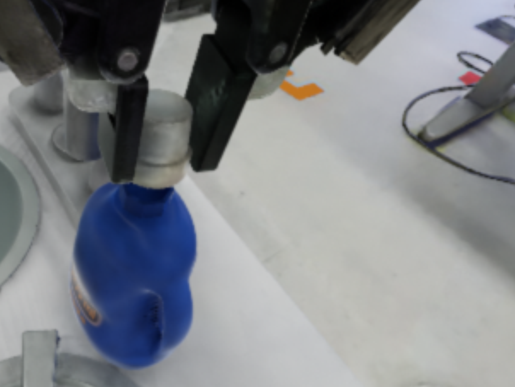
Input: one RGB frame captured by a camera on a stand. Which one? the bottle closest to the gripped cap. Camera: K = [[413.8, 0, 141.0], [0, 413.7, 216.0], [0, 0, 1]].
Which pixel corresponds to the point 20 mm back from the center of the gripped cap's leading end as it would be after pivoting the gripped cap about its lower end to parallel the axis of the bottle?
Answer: [161, 118]
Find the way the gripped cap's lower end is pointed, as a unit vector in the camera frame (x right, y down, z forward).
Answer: [-0.13, 0.67, 0.73]
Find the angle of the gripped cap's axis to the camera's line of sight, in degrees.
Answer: 50 deg
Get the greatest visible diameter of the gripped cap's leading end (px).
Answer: 72 px
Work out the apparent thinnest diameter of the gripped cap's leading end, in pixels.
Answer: 47 px
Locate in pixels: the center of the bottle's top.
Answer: [147, 184]
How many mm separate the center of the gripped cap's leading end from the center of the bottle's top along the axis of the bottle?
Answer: 10.8 mm
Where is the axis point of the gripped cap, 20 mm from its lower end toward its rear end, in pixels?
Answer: [161, 115]
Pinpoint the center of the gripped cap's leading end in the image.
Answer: [151, 164]
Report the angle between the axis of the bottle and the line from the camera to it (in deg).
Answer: 43 deg
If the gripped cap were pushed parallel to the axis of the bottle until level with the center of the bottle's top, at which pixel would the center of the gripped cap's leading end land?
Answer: [147, 185]
